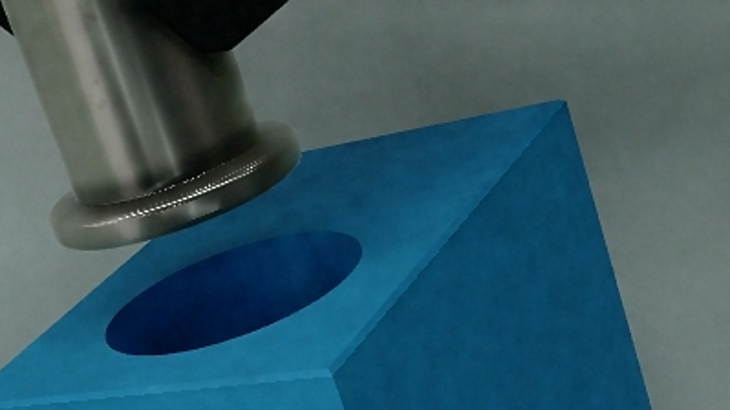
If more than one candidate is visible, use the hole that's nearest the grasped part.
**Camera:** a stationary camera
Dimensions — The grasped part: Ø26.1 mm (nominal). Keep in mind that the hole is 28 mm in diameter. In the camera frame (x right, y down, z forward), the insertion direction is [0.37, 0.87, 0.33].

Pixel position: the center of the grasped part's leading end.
(178, 198)

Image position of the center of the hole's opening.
(231, 290)

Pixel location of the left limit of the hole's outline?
(105, 338)

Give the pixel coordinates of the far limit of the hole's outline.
(216, 254)

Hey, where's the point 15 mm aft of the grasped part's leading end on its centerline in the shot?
(128, 57)

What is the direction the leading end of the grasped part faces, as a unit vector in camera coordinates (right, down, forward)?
[0.35, 0.88, 0.32]

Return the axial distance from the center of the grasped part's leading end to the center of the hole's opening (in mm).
11.3 mm

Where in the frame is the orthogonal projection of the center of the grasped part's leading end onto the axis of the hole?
(194, 190)

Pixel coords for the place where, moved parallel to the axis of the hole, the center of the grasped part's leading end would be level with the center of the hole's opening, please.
(216, 298)

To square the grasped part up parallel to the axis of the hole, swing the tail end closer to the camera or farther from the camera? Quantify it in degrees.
closer, 1°

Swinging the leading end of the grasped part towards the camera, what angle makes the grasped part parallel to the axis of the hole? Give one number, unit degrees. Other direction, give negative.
-1

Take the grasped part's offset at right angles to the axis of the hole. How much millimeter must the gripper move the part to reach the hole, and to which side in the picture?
1.7 mm to the right

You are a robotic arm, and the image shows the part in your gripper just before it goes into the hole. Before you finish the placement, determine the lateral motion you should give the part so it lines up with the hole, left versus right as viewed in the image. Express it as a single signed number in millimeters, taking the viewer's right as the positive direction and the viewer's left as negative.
+1.7 mm

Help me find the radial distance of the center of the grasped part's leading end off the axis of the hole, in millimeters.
1.9 mm
